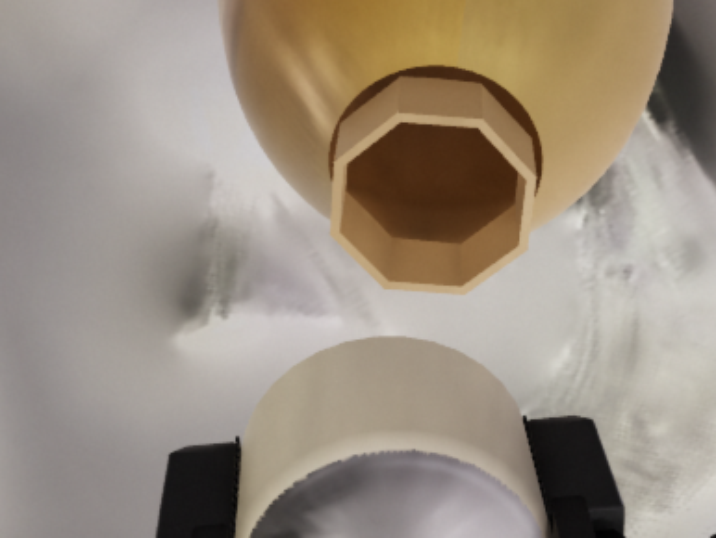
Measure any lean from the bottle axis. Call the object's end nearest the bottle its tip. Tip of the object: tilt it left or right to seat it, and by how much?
Right by 5°
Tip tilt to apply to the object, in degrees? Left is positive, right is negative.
-5°
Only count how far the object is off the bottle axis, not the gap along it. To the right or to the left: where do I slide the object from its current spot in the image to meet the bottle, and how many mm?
To the right, 5 mm
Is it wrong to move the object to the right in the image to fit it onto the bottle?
No
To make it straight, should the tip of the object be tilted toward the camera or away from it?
The tip should be tilted 4° toward the camera.
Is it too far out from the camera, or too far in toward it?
Too far out from the camera, 18 mm.
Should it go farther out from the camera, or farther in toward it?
Farther in toward the camera, 18 mm.
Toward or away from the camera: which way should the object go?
Toward the camera
